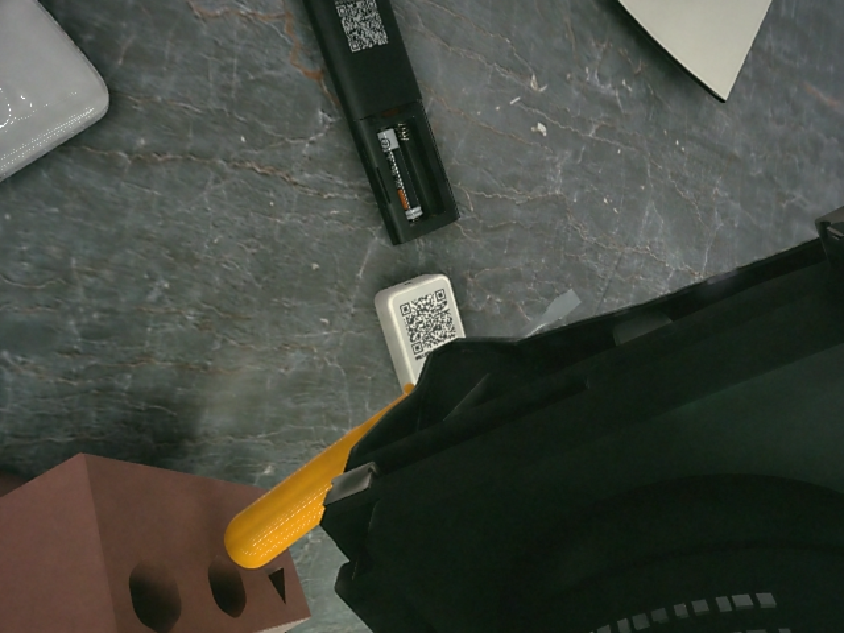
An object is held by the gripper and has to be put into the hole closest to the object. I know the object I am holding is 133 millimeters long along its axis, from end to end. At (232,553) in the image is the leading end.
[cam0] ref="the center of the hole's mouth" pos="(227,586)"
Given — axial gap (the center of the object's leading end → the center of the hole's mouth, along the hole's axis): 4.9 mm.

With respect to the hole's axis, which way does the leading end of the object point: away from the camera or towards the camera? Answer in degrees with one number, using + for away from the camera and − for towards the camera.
-7
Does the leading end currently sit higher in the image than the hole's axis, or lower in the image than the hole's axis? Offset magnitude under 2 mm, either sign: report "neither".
higher
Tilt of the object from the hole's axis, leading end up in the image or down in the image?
down
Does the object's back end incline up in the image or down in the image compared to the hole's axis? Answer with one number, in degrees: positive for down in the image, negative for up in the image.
-8
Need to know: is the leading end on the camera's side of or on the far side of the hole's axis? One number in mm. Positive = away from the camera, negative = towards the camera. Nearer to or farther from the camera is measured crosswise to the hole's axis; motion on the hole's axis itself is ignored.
0.1
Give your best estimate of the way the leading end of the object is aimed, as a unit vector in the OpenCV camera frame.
[-0.80, 0.58, -0.13]
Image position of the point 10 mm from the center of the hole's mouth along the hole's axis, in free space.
(257,569)
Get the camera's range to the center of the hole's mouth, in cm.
19.0 cm
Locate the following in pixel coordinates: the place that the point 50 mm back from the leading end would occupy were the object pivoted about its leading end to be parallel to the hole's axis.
(378,471)
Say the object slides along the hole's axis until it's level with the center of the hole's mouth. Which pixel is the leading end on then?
(217,561)
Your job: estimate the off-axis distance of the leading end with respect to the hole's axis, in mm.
7.6 mm
